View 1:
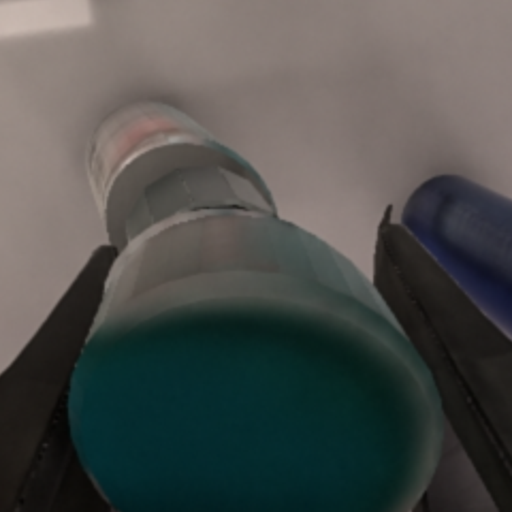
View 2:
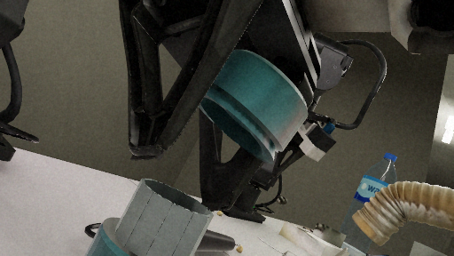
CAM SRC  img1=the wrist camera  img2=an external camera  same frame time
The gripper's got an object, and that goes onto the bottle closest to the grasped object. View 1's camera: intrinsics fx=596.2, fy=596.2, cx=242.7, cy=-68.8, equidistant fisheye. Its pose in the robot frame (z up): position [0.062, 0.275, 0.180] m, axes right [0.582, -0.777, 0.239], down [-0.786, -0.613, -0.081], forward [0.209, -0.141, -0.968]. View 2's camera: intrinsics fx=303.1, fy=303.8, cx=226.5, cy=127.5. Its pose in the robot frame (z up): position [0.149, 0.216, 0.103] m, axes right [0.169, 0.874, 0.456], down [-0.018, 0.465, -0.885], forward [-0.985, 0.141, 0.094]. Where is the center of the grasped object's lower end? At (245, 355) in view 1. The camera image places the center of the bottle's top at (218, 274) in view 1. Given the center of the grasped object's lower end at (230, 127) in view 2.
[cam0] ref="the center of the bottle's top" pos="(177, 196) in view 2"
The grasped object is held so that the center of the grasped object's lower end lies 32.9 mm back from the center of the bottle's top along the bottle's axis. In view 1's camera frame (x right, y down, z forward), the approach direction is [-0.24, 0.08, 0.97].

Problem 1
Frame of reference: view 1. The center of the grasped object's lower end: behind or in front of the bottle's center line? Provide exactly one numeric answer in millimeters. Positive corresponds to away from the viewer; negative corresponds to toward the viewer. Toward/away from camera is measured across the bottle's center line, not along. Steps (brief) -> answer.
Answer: View 1: leading end at (245, 355), bottle at (218, 274)
View 2: leading end at (230, 127), bottle at (177, 196)
Let g be the gap along the axis, d the offset away from view 1's camera, and s the offset to the right in view 1
s ≈ -1.4 mm
In view 1 it looks 11.7 mm out along the axis: 0.5 g + 0.86 d + 0.01 s = 11.7
In view 2 it looks 32.2 mm out along the axis: 0.98 g + 0.08 d - 0.15 s = 32.2
Solving: g = 33.1 mm, d = -5.6 mm
Answer: -5.6
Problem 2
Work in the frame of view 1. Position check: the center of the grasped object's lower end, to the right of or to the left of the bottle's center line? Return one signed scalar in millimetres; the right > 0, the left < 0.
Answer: -1.4
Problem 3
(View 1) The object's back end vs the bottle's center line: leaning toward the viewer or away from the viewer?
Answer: toward
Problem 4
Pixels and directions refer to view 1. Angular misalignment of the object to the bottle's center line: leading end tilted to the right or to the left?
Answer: right
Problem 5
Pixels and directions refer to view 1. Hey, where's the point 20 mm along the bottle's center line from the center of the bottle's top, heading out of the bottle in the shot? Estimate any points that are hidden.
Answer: (245, 331)
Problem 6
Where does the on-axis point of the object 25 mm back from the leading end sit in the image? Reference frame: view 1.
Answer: (239, 475)
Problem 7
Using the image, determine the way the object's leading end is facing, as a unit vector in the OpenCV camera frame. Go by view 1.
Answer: [0.03, 0.19, 0.98]
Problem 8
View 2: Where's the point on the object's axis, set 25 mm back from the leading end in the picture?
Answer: (270, 82)
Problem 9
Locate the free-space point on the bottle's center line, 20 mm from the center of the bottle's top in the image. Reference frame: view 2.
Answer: (202, 150)
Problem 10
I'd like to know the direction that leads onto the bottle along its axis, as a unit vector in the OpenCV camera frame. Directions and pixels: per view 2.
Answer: [-0.46, 0.89, -0.09]
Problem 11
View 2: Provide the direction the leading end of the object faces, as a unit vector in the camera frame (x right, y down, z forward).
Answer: [-0.66, 0.72, -0.20]
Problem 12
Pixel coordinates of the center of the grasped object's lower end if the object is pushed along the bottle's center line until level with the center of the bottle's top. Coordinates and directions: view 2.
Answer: (190, 203)
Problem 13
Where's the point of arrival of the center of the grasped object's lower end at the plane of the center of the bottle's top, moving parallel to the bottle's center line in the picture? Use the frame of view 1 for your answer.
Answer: (200, 253)
